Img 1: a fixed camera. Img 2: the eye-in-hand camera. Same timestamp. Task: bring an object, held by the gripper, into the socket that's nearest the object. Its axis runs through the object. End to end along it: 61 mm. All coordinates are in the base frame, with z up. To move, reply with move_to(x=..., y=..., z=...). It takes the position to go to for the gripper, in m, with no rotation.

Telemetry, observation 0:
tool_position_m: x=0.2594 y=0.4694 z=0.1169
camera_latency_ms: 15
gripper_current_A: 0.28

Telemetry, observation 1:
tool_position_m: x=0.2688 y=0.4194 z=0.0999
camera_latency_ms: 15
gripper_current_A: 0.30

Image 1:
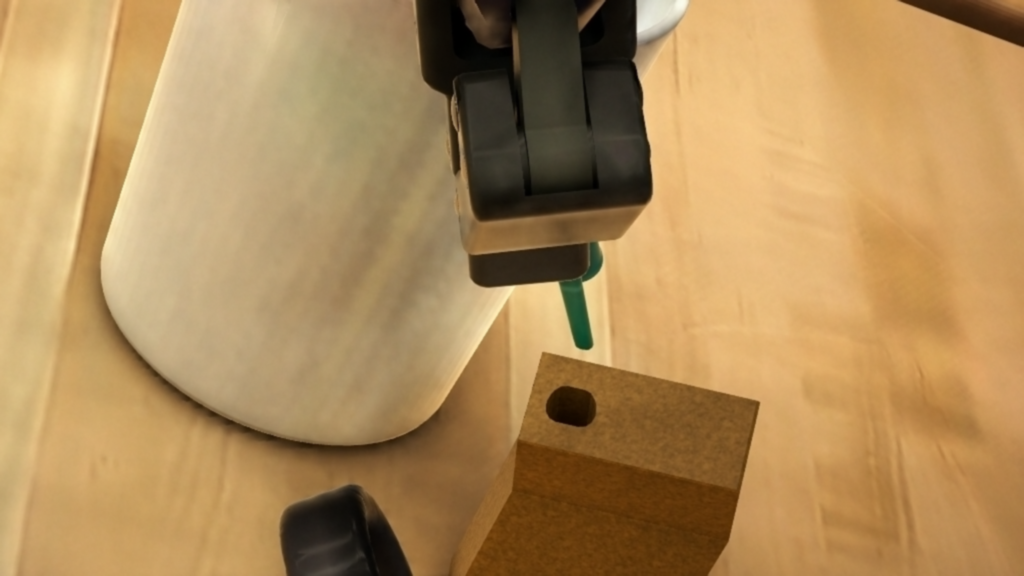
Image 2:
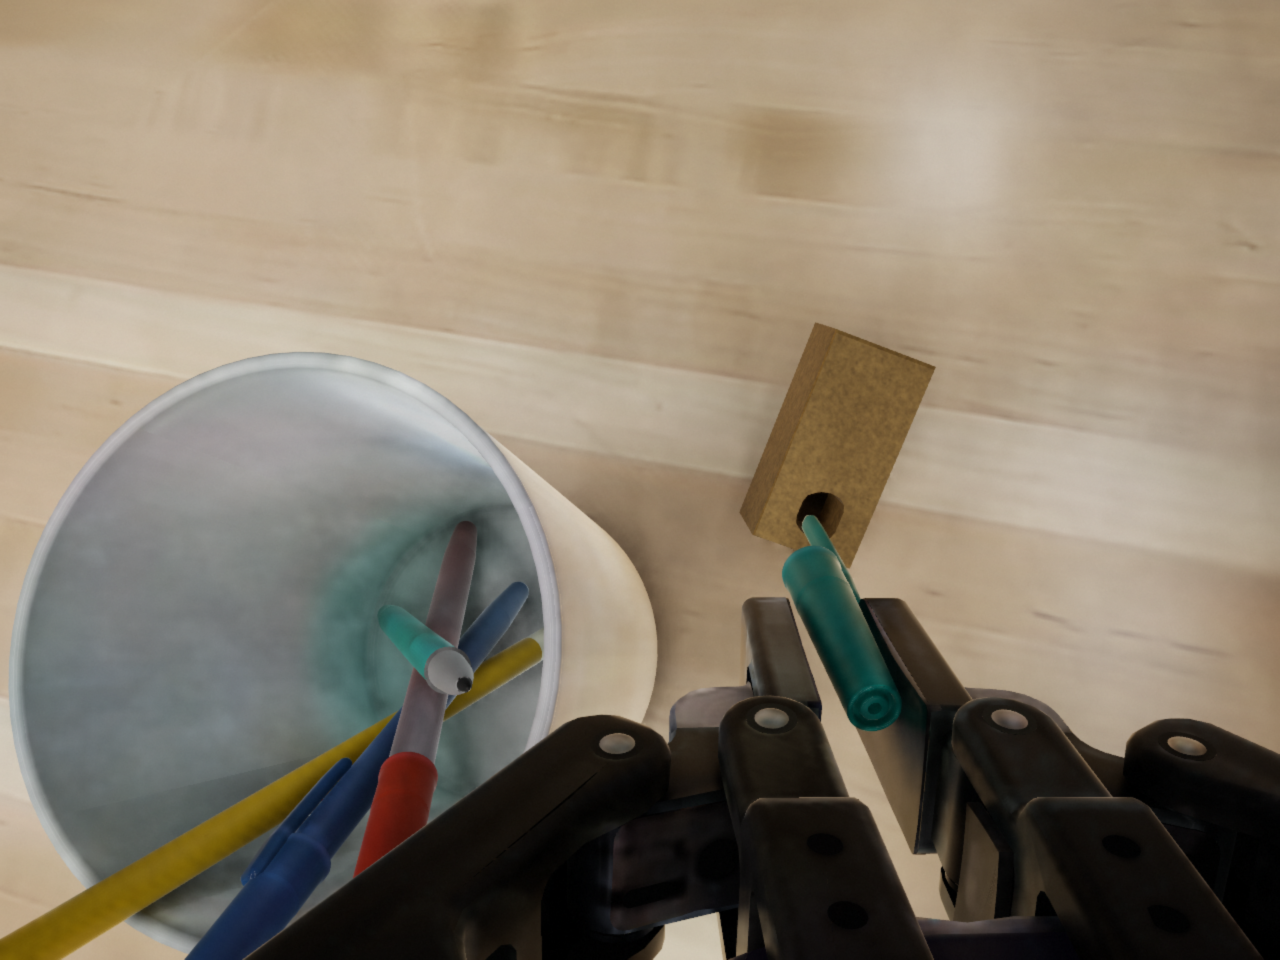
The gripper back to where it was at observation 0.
move_to(x=0.2594, y=0.4694, z=0.1169)
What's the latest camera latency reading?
15 ms
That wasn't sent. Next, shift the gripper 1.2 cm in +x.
move_to(x=0.2808, y=0.4194, z=0.0999)
